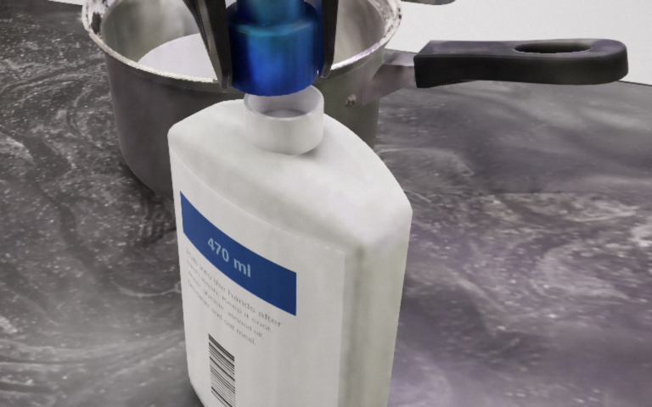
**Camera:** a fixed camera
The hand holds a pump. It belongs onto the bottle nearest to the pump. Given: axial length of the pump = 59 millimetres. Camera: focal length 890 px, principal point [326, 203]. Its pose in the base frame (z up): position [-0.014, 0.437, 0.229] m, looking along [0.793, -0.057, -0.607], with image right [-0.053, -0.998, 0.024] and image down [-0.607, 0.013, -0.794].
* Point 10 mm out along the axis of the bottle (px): [283, 71]
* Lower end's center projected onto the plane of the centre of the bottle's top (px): [271, 94]
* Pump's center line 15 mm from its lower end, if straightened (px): [270, 32]
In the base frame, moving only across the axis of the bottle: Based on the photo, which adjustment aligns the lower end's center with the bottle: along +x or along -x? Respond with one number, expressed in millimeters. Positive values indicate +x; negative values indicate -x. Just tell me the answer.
-2.9
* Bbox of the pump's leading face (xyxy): [224, 52, 317, 97]
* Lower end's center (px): [271, 74]
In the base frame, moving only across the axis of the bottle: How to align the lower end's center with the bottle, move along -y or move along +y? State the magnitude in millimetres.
4.0 mm -y
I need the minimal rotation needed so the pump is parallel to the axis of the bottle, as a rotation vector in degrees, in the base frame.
[0, 0, 0]
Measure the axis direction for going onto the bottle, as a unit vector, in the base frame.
[0.00, 0.00, -1.00]
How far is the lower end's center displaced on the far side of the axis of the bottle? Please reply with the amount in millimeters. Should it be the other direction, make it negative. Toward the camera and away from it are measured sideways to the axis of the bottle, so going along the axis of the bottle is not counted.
2.9
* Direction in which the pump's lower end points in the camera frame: [-0.02, 0.80, 0.60]
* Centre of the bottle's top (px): [283, 98]
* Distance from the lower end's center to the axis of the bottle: 5.0 mm
